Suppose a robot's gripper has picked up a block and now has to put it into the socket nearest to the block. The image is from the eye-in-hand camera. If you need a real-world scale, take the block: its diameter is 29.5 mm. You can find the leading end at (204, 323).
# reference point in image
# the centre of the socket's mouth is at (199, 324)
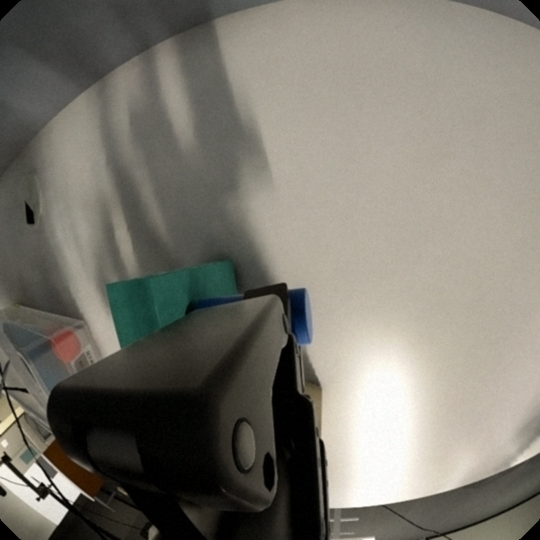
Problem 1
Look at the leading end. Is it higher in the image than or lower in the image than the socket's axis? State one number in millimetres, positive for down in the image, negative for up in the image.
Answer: -0.1
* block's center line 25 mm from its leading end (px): (244, 321)
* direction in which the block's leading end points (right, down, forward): [-0.96, 0.13, 0.24]
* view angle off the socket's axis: 59.1 deg
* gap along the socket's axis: 2.6 mm
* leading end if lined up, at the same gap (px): (203, 324)
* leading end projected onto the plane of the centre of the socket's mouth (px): (201, 324)
